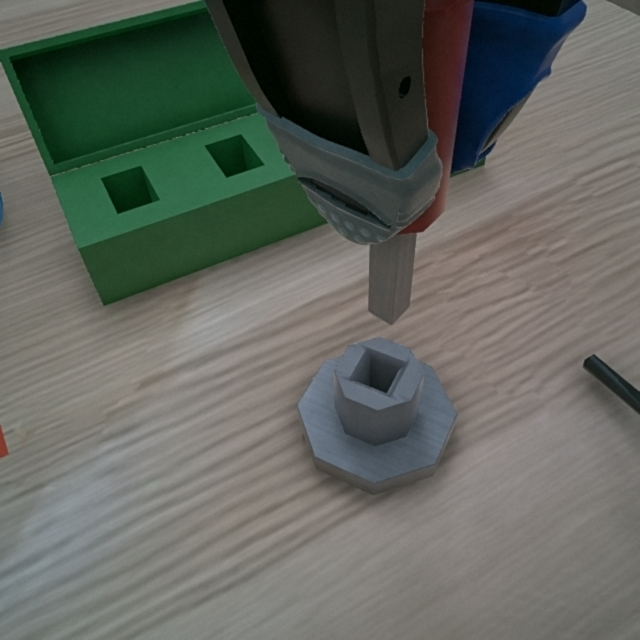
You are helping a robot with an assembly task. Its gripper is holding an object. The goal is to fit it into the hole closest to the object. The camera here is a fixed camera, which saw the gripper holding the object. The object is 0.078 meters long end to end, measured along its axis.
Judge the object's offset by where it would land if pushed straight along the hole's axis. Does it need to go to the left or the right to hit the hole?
left
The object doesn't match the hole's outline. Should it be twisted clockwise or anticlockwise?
anticlockwise
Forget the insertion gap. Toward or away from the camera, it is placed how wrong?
Too much toward the camera
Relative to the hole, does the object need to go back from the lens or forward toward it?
Back from the lens, 1.5 mm.
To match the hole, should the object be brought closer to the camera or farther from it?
Farther
